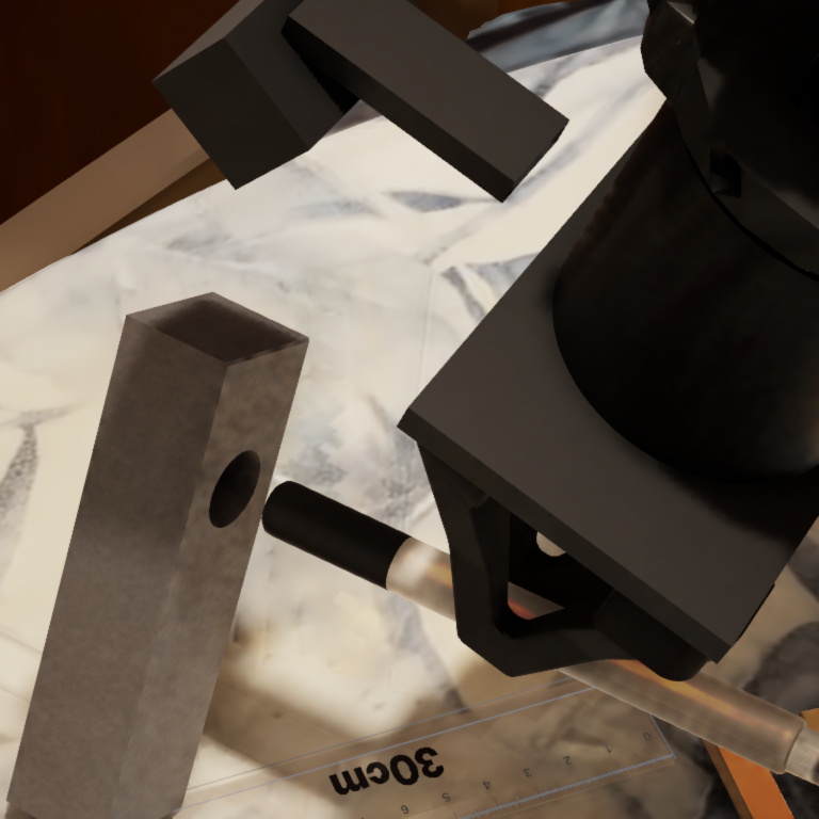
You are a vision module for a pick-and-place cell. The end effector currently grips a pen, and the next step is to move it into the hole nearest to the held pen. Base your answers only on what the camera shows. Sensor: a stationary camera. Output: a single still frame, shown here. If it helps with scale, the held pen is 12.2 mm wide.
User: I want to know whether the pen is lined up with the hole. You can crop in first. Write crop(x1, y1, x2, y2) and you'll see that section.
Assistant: crop(160, 280, 540, 660)
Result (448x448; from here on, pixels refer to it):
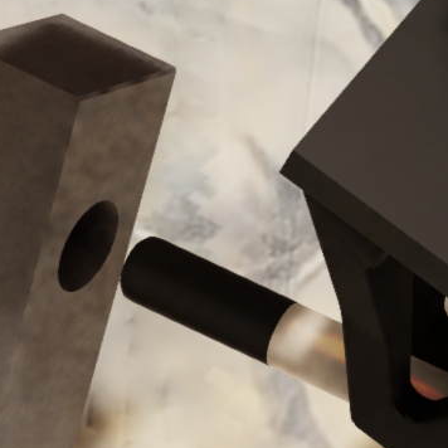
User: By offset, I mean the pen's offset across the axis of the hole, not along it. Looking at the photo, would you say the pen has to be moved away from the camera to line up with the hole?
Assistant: Yes
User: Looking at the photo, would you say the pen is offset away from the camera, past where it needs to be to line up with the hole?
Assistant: No
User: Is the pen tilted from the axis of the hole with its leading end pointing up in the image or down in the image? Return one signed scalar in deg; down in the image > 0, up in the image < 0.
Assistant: +2
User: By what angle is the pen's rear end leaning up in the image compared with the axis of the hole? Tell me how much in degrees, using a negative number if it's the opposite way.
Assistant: +2
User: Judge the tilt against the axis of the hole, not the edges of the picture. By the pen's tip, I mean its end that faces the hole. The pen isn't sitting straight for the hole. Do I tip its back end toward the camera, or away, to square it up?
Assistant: Toward
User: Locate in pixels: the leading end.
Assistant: (134, 264)
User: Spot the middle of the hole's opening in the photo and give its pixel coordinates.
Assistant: (88, 246)
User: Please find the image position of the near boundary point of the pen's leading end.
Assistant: (123, 258)
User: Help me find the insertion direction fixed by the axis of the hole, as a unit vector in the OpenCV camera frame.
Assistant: [-0.83, -0.40, 0.40]
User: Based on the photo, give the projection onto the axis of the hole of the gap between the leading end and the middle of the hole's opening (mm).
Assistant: 11.5 mm
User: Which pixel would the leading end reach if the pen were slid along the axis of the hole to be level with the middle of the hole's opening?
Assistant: (81, 237)
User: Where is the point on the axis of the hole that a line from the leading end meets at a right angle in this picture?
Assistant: (140, 272)
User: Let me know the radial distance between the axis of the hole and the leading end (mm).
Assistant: 4.1 mm
